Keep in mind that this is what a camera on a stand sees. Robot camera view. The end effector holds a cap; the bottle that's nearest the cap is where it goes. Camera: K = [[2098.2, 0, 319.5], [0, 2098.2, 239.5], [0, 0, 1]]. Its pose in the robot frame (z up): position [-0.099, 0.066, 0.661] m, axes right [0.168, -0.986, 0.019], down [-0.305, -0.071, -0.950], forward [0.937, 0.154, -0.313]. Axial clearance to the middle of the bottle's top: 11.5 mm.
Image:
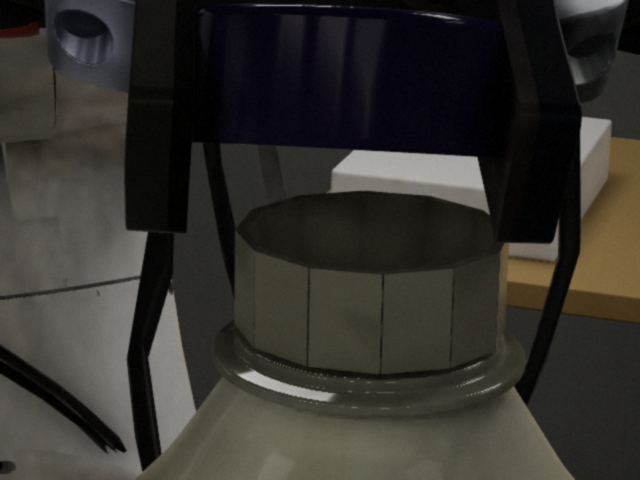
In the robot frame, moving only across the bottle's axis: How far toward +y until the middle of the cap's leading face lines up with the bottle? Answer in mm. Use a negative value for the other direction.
-4

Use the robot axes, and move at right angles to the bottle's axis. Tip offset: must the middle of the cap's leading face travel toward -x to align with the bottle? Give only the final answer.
no

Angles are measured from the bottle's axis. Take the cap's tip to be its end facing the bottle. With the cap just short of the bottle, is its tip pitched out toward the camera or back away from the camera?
Out toward the camera

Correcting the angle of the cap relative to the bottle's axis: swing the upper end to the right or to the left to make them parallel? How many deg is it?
left, 1°

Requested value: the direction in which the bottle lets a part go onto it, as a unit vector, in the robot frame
[0.00, 0.00, -1.00]

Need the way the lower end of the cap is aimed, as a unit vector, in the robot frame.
[-0.26, -0.02, -0.96]

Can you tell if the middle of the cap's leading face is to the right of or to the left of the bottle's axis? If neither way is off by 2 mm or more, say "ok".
left

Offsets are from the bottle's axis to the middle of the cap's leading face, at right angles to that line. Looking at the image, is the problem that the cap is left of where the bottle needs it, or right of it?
It's left of it.

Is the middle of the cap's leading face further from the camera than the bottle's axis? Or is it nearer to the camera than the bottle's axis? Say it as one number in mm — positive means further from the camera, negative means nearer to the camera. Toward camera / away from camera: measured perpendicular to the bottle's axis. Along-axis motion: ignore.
-4

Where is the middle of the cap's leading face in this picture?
[339, 151]

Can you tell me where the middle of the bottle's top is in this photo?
[373, 229]

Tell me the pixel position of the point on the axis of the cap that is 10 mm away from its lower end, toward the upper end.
[342, 71]

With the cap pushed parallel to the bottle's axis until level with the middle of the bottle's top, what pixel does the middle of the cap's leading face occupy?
[337, 238]

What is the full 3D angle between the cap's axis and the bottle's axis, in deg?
15°
